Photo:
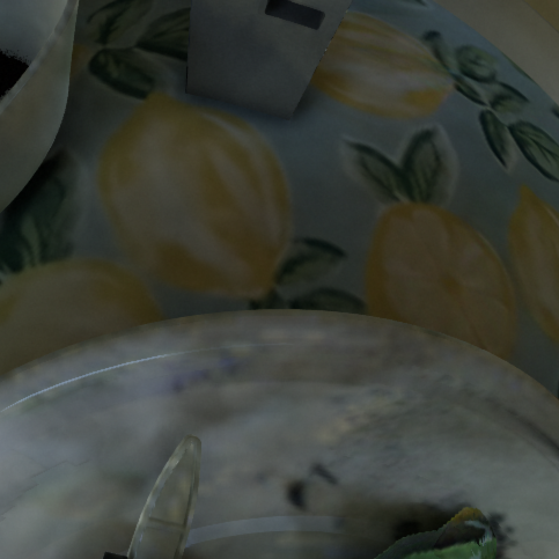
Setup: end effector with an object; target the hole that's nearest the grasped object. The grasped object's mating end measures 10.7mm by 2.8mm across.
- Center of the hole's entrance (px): (294, 12)
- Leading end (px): (194, 435)
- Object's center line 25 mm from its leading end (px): (160, 537)
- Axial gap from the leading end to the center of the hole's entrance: 121 mm
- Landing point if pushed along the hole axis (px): (309, 25)
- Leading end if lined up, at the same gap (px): (170, 432)

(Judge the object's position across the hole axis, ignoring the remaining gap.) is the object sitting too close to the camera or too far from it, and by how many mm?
too far from the camera, 4 mm

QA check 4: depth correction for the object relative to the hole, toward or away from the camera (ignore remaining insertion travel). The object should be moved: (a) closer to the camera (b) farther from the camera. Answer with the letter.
a

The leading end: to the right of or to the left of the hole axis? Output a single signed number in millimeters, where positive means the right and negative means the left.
5

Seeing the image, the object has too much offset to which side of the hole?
The right

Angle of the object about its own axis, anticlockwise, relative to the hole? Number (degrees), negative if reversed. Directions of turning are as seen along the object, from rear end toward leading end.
-10

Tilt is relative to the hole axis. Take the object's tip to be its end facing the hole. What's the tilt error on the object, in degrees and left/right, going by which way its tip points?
5° right
